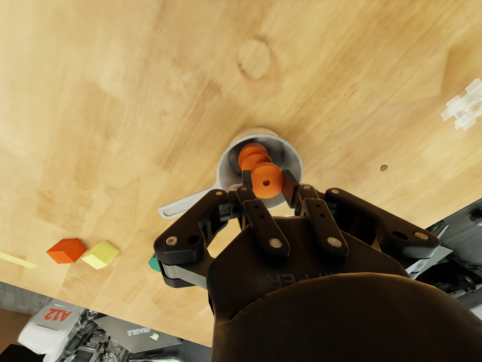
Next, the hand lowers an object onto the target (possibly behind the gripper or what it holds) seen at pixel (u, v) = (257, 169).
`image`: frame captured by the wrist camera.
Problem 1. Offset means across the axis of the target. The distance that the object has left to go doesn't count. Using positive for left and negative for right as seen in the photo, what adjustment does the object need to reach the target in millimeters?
+5.9 mm
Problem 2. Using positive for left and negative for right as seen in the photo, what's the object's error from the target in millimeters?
-5.9 mm
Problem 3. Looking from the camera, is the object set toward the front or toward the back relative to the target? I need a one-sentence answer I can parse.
It is set toward the back.
